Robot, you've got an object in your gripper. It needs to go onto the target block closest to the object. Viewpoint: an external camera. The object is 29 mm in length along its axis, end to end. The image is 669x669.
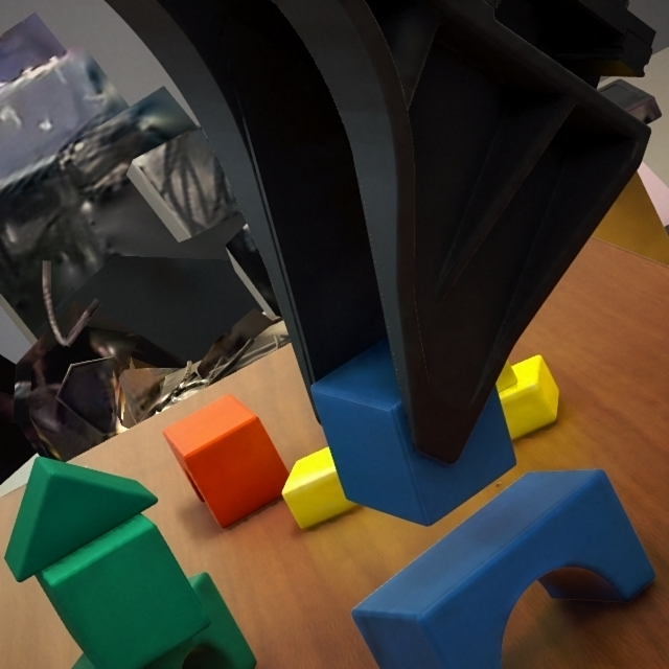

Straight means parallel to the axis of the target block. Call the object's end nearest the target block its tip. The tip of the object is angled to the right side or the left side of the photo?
It is angled to the left side.
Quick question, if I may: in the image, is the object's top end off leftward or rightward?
It is off 10° rightward.
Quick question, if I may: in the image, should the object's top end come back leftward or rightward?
It should come back 10° leftward.
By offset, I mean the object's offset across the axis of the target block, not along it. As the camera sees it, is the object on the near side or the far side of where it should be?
the near side
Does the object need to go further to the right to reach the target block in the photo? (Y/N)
Y
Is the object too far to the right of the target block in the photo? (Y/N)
N
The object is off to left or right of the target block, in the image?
Left
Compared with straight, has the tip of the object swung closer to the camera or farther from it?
farther
